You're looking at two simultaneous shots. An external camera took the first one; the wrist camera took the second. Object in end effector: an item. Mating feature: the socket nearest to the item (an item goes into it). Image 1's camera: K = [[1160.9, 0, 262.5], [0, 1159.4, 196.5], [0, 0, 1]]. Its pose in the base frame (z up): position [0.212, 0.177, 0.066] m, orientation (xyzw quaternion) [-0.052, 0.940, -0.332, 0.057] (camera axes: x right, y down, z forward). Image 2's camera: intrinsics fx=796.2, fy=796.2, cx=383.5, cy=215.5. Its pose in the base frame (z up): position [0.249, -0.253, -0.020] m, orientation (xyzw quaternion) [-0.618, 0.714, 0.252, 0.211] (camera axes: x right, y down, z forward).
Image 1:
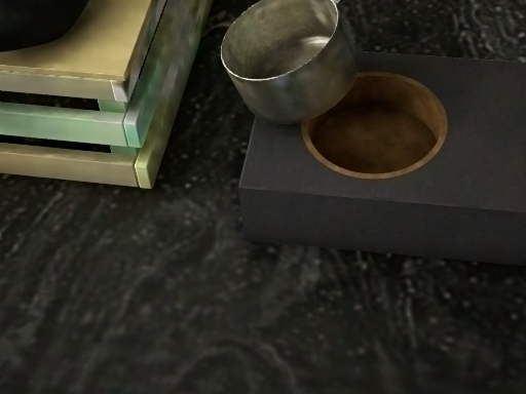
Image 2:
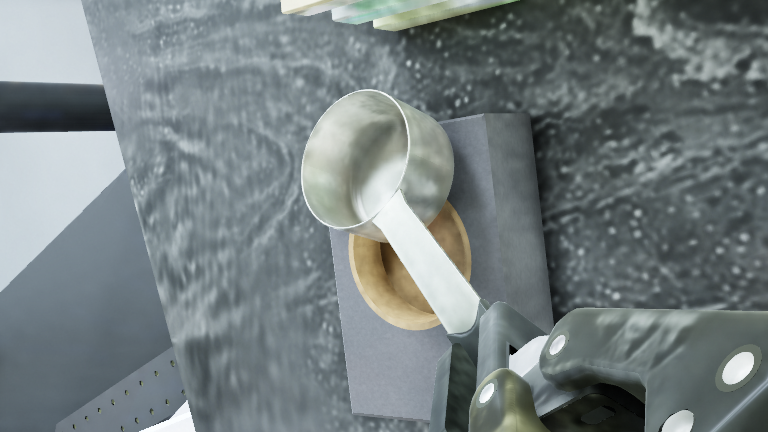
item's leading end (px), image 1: x=304, y=82
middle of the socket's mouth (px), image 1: x=373, y=123
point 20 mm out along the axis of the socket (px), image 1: x=373, y=81
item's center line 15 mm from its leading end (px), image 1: x=288, y=52
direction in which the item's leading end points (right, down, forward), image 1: [0.38, 0.61, 0.69]
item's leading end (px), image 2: x=402, y=178
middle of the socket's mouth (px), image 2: x=406, y=255
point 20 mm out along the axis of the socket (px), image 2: x=368, y=264
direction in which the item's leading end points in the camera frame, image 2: [0.63, 0.21, 0.74]
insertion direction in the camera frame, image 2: [0.61, -0.10, 0.78]
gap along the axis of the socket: 9 mm
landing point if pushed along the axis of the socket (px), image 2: x=418, y=176
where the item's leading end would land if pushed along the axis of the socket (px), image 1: x=305, y=99

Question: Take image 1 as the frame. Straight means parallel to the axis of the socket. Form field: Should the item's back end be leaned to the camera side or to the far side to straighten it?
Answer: The back end should be leaned 2° to the camera side.

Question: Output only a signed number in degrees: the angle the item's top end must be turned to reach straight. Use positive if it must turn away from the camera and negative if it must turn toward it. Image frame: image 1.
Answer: -2

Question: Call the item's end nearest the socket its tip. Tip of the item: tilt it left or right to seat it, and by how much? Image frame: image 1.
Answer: Left by 18°

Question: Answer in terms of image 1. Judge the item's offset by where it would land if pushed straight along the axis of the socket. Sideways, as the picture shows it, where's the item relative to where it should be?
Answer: Too far left

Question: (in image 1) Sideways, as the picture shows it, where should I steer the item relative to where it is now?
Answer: Further right

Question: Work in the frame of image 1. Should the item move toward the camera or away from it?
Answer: toward

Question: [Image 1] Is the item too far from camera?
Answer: Yes
